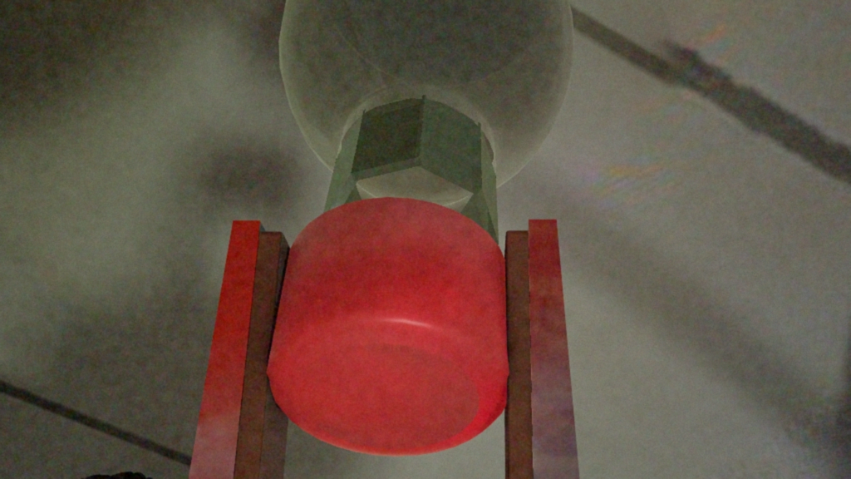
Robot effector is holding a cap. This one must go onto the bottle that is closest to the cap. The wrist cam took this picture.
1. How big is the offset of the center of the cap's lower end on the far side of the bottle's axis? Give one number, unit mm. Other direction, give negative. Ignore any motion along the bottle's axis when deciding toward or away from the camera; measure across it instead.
3.0
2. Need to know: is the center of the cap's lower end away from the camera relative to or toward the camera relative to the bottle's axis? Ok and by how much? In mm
away, 3.0 mm
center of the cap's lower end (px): (398, 266)
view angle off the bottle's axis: 34 degrees
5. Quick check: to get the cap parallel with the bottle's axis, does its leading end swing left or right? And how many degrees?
right, 1 degree
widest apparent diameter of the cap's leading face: 211 px
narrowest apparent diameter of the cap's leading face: 141 px
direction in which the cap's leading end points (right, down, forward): [0.04, -0.72, 0.69]
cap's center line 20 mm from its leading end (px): (389, 380)
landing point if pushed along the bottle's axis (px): (399, 250)
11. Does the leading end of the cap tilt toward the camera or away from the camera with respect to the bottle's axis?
toward
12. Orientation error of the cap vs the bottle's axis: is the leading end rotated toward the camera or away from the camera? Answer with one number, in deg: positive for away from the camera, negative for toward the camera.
-12
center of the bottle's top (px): (409, 234)
